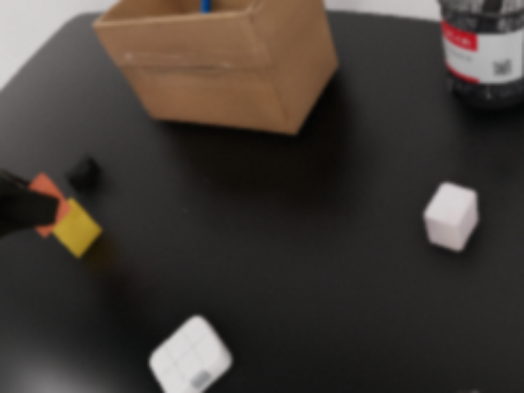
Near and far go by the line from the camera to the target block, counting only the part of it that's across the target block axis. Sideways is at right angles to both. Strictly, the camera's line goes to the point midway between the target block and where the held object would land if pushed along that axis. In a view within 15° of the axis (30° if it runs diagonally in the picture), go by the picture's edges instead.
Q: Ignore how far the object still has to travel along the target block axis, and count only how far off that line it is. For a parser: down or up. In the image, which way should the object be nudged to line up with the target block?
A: up
